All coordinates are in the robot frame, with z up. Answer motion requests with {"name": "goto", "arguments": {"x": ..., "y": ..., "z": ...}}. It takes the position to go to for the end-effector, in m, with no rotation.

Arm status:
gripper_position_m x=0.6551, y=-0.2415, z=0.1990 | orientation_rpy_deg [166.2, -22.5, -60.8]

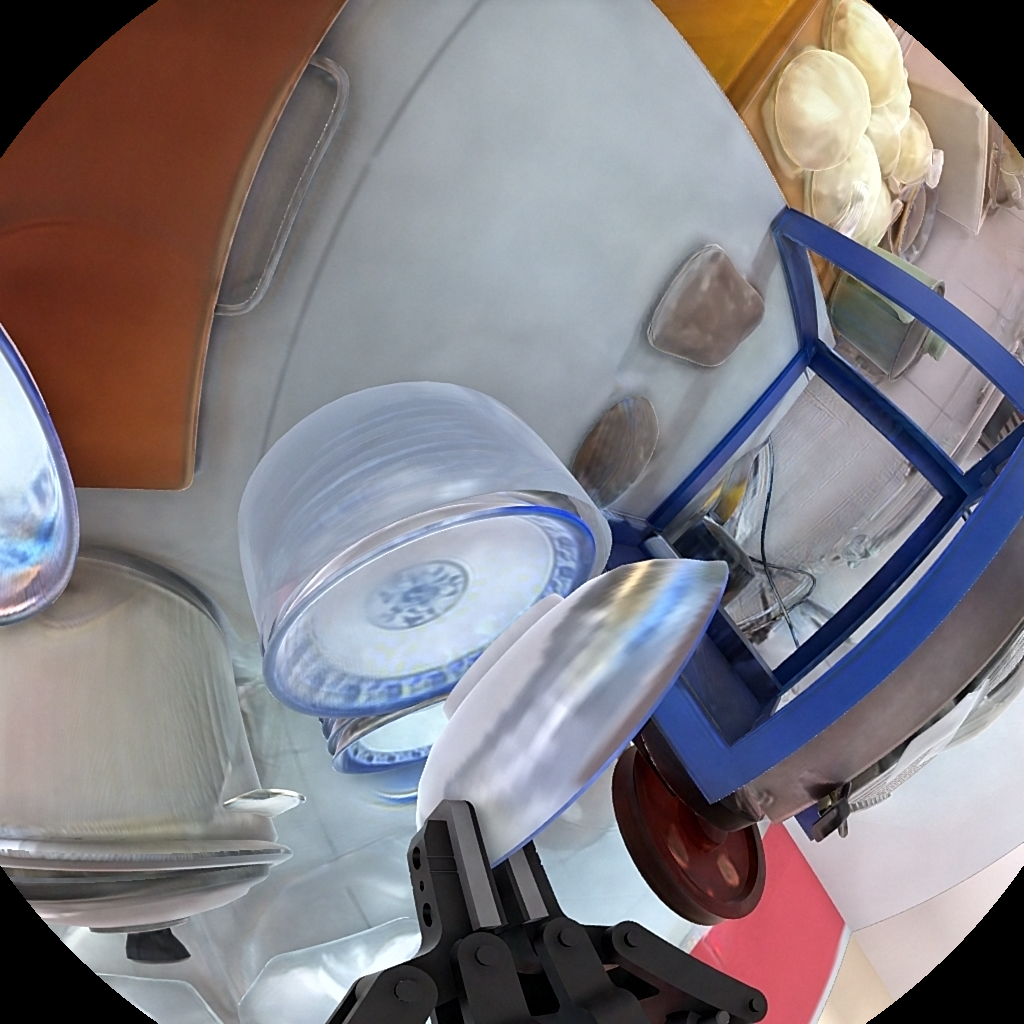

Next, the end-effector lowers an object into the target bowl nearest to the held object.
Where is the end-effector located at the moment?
x=0.6551, y=-0.2415, z=0.1990

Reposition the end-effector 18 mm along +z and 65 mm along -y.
{"name": "goto", "arguments": {"x": 0.6551, "y": -0.3065, "z": 0.2170}}
